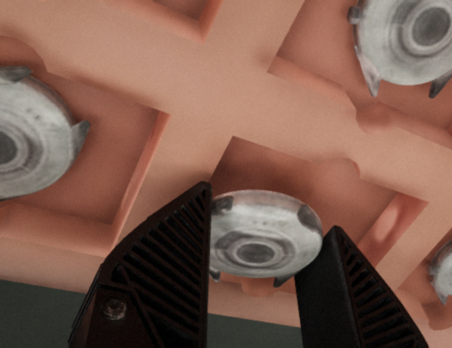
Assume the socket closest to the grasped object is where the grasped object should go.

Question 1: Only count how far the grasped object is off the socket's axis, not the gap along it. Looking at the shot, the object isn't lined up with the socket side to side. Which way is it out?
Left
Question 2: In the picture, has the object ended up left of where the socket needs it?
Yes
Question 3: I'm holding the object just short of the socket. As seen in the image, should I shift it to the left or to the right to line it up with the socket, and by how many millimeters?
To the right, 13 mm
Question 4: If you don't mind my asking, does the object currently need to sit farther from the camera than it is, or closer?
farther
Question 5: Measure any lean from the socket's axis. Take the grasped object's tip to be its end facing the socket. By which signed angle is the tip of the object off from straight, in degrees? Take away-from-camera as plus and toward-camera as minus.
-9°
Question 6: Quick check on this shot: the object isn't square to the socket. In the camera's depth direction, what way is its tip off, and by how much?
Toward the camera, 9°
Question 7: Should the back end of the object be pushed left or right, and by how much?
Right, 15°
